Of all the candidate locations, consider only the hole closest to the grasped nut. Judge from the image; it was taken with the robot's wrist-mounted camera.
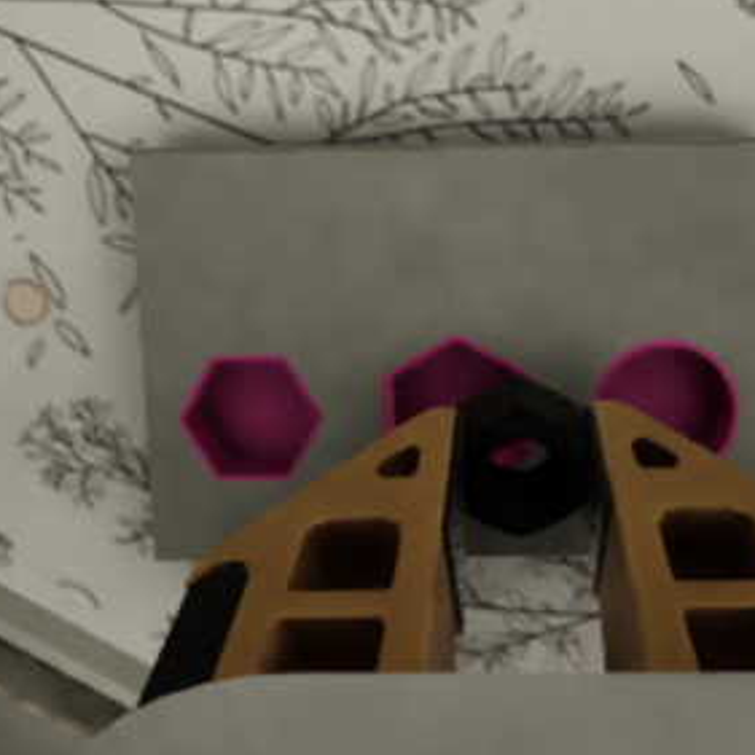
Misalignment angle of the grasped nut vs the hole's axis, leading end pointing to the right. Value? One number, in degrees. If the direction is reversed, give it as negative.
0
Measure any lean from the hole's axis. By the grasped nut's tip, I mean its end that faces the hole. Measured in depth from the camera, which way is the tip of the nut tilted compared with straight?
Toward the camera
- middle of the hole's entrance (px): (457, 415)
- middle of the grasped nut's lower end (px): (517, 435)
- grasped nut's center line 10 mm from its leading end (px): (519, 475)
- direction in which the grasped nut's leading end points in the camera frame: [0.01, -0.30, 0.95]
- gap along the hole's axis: 0.0094 m
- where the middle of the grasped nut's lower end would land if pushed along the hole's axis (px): (515, 413)
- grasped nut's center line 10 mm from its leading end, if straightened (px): (519, 461)
